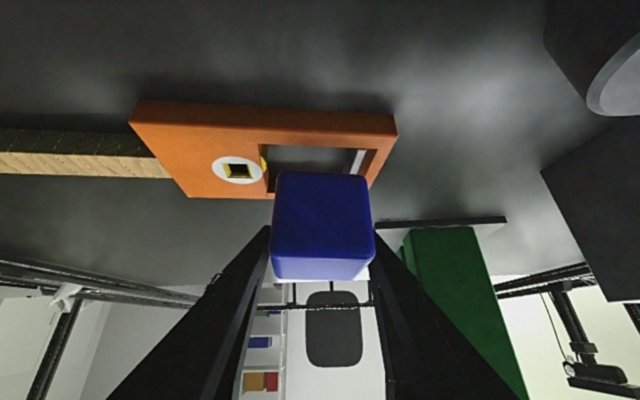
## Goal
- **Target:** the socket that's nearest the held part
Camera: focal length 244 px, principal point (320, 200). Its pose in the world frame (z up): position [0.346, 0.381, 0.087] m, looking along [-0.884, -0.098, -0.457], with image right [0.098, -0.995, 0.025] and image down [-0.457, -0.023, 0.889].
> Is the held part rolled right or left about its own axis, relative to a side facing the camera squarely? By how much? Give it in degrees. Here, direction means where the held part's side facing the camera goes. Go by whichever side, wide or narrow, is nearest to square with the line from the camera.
Right, 6°
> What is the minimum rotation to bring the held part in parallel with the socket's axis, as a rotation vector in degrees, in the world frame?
[2, -4, 0]
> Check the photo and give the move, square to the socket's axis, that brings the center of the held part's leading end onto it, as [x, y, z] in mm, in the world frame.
[-0.3, 2.3, 0.0]
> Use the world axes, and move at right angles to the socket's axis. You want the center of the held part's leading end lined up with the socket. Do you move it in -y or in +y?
+y
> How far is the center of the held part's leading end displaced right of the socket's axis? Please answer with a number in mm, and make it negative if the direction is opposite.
2.3
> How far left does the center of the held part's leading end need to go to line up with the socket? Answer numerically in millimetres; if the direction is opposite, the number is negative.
2.3
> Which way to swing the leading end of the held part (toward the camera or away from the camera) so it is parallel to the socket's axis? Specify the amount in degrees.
Toward, 4°
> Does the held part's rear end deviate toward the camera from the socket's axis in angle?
Yes
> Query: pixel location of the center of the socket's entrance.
(314, 173)
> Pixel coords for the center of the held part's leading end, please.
(319, 192)
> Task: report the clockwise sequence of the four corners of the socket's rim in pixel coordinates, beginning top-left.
(256, 144), (377, 149), (355, 195), (266, 192)
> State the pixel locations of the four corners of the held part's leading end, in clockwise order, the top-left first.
(279, 166), (366, 172), (349, 211), (282, 208)
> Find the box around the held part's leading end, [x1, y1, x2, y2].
[279, 166, 366, 211]
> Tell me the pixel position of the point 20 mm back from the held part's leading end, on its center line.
(319, 227)
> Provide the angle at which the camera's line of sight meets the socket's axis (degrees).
57°
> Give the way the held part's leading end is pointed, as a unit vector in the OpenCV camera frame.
[0.00, -0.85, 0.52]
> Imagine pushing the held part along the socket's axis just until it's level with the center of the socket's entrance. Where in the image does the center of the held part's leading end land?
(318, 173)
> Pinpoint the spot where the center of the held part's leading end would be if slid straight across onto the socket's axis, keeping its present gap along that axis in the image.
(314, 192)
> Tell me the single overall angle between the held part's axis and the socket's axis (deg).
4°
